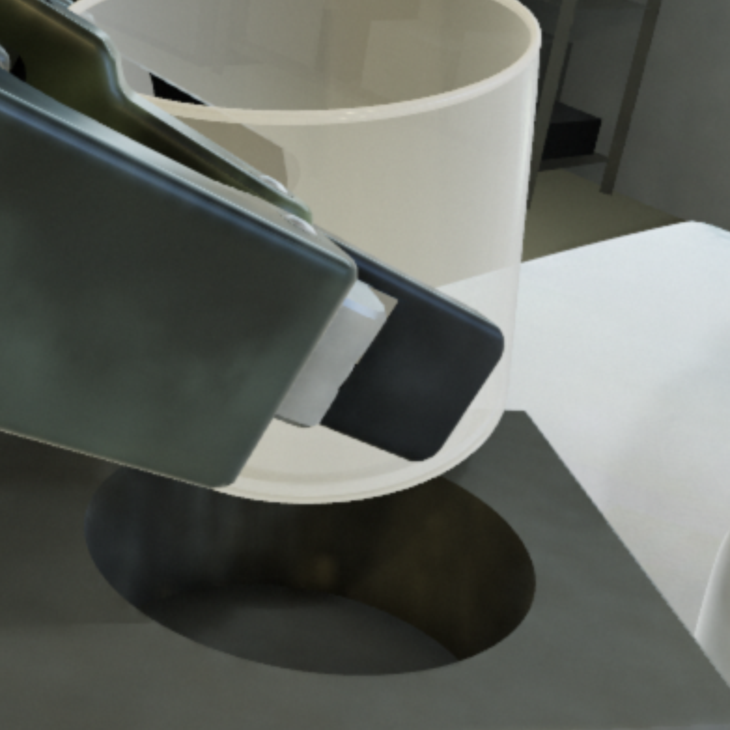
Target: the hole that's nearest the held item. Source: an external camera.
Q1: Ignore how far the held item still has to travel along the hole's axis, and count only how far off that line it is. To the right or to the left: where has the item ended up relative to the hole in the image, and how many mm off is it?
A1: To the left, 3 mm

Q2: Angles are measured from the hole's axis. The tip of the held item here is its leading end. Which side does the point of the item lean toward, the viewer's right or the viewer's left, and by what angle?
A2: The viewer's right, 10°

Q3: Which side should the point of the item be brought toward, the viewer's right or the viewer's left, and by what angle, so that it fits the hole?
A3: The viewer's left, 10°

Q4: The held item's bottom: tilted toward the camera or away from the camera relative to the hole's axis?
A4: Away

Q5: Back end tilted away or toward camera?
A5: toward

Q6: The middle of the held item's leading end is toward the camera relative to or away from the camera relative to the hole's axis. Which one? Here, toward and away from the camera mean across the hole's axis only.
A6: Away

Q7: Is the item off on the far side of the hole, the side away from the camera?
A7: Yes
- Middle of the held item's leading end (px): (318, 403)
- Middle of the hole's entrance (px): (316, 540)
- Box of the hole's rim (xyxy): [85, 434, 533, 675]
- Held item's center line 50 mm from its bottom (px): (302, 95)
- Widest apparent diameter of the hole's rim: 456 px
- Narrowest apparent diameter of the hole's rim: 230 px
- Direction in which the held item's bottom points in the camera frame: [-0.03, 0.80, 0.60]
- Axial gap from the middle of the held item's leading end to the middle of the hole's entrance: 8 mm
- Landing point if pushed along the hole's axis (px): (310, 449)
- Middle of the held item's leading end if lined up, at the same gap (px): (325, 490)
